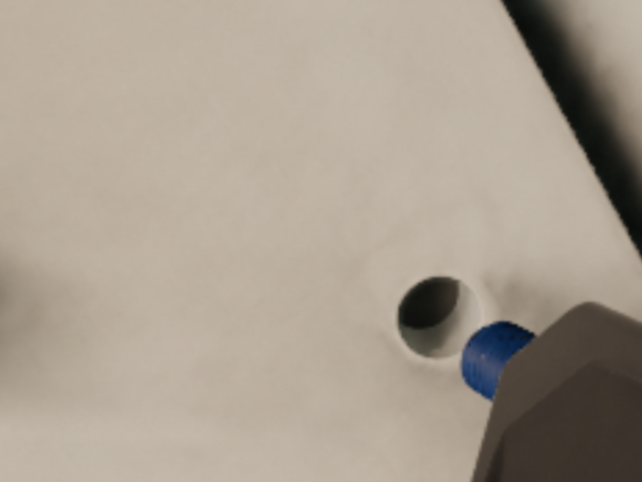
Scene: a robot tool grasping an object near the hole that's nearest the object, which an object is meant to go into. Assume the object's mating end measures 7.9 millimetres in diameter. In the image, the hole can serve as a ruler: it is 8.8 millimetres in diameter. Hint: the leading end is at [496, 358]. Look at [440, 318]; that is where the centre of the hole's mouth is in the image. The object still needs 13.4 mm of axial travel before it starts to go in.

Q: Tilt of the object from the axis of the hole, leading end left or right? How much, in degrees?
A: Can't tell exactly from this view: probably between 38.0° left and 8.0° left. I'd look again from closer, or from another side.
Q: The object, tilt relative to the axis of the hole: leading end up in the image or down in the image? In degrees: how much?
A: Can't tell exactly from this view: probably between 27.0° up and 4.0° down. A closer look or another angle would help.
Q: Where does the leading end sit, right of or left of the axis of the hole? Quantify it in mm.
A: 3.5 mm right
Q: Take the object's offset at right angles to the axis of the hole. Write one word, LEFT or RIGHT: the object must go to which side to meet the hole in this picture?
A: LEFT
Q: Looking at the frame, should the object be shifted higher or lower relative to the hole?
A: Higher
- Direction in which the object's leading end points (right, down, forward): [-0.45, -0.20, 0.87]
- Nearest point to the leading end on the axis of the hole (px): [461, 348]
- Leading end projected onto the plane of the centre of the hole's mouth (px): [472, 327]
